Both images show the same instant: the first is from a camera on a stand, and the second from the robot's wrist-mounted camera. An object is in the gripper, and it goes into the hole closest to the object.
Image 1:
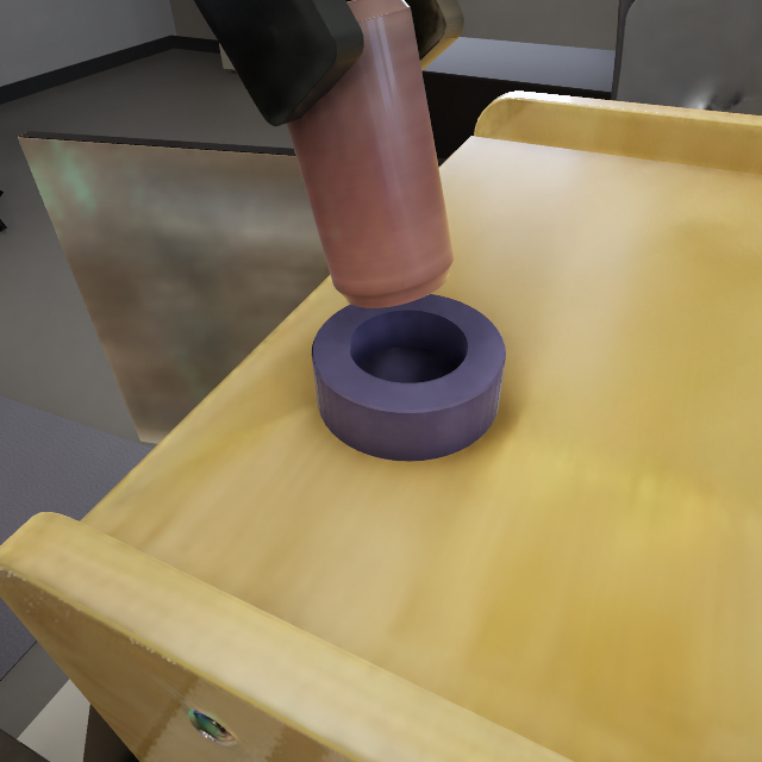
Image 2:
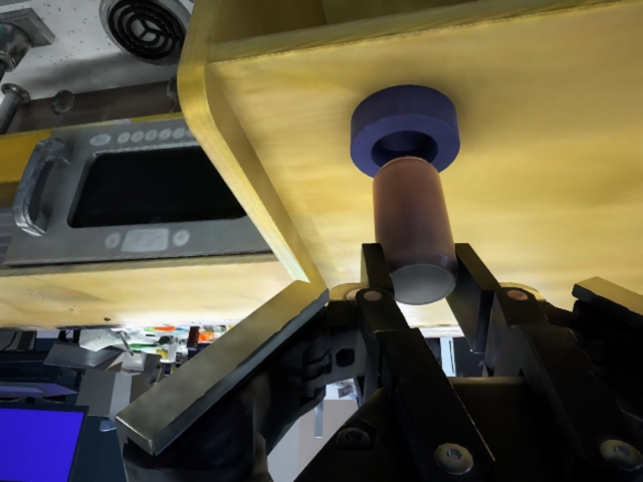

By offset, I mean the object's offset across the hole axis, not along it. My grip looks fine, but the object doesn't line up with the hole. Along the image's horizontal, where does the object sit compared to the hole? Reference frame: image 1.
To the left of it.

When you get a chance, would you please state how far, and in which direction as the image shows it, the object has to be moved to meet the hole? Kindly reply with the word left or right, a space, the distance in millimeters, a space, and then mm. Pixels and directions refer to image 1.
right 2.7 mm

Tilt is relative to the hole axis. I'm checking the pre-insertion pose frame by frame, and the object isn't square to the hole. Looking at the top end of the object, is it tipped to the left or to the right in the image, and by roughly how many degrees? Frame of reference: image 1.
To the left, about 12°

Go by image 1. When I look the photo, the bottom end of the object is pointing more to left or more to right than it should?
right

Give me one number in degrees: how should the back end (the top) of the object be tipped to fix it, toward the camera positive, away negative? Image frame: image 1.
+10°

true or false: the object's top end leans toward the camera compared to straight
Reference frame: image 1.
false

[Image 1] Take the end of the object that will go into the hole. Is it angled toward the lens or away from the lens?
Toward the lens

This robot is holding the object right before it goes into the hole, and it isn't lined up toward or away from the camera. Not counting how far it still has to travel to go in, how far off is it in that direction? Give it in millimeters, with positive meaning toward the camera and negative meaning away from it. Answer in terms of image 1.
-1.3 mm

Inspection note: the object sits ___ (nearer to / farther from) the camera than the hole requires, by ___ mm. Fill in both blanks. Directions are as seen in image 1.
Farther from, 1.3 mm
